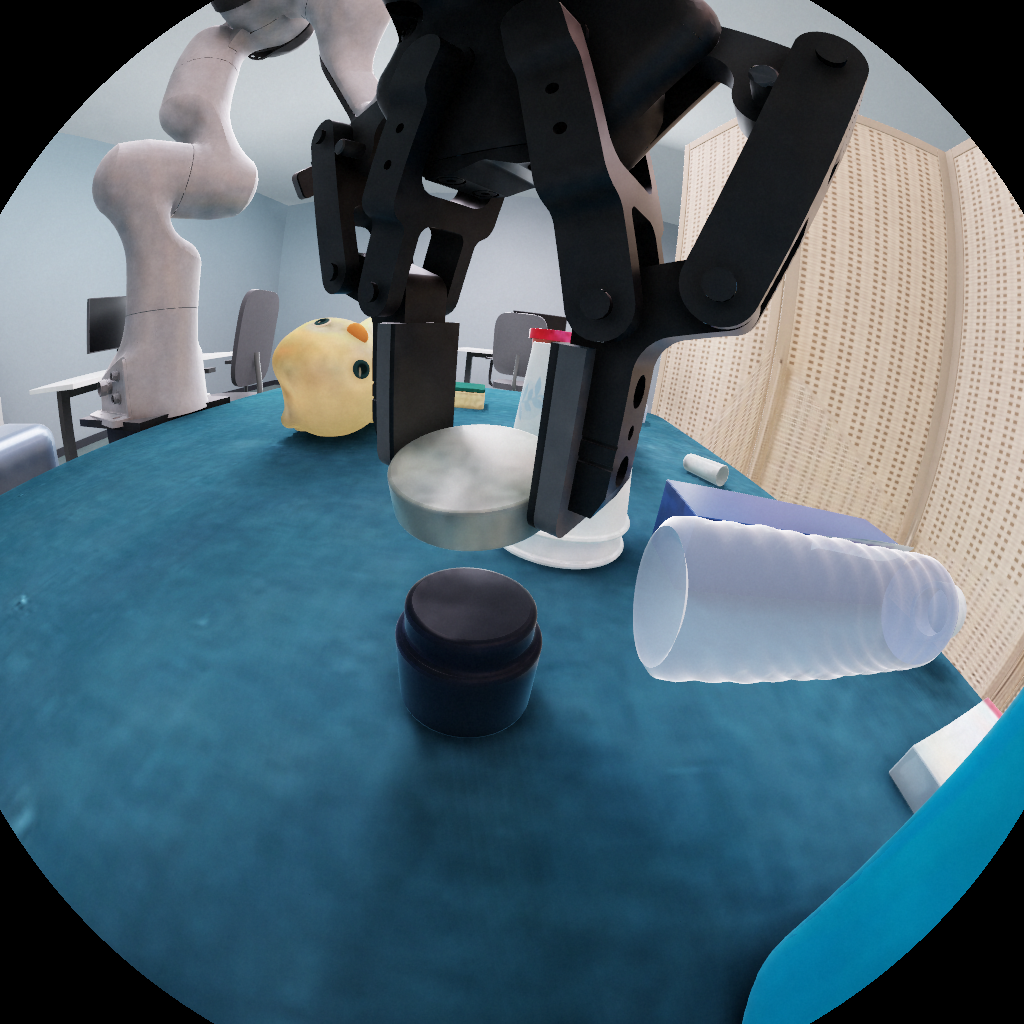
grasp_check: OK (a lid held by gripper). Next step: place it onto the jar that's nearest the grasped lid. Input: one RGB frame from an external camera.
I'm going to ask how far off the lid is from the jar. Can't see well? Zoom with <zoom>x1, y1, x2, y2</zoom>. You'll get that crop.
<zoom>350, 420, 650, 720</zoom>
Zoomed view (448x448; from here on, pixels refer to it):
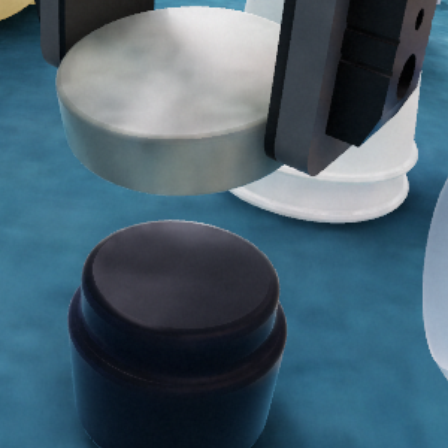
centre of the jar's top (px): (181, 269)
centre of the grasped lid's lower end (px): (187, 114)
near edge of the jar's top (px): (177, 336)
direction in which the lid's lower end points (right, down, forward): [-0.01, 0.80, 0.60]
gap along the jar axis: 26 mm
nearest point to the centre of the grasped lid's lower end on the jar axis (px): (194, 131)
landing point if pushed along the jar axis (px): (176, 247)
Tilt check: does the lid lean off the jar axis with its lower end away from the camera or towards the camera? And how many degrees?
away, 13 degrees
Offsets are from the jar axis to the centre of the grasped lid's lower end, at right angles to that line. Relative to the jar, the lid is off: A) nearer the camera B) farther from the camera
B
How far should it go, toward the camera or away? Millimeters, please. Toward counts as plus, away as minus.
+7 mm
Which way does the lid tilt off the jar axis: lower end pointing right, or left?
right
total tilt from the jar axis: 15 degrees
